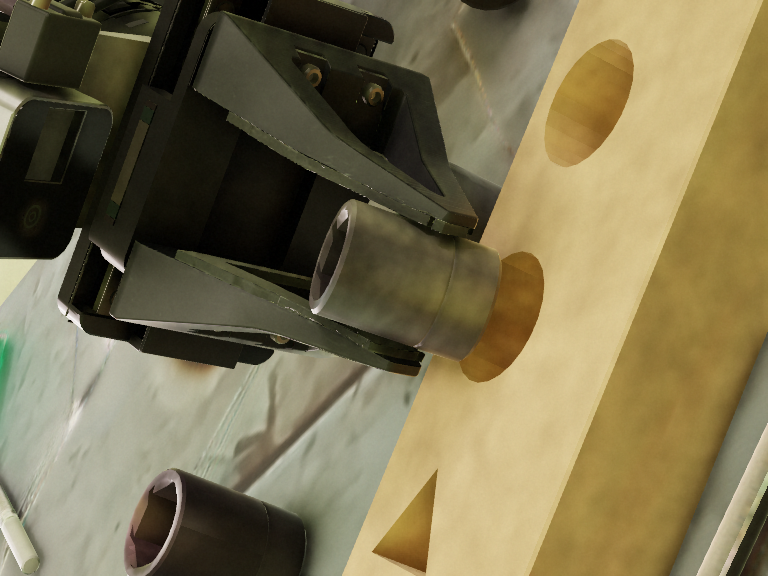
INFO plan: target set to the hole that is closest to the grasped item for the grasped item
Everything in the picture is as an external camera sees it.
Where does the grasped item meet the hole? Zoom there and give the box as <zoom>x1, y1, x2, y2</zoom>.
<zoom>160, 160, 550, 550</zoom>
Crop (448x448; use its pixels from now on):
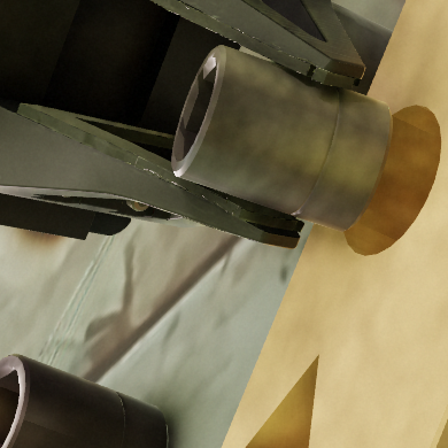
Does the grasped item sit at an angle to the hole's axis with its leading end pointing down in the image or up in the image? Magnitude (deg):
Up, 5 degrees
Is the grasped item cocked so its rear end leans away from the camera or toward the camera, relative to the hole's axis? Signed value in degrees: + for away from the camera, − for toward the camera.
14
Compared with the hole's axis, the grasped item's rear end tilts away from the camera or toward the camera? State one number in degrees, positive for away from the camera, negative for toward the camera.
14
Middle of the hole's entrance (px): (390, 179)
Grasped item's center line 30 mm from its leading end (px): (232, 122)
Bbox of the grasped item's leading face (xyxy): [338, 103, 394, 233]
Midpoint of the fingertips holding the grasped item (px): (310, 154)
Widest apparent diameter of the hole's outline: 162 px
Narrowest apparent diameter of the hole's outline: 80 px
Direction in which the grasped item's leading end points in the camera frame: [0.92, 0.32, 0.22]
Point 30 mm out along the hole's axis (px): (273, 126)
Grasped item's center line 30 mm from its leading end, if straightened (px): (247, 114)
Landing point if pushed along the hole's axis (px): (390, 179)
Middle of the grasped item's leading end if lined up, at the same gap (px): (366, 168)
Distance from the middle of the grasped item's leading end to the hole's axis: 0.3 mm
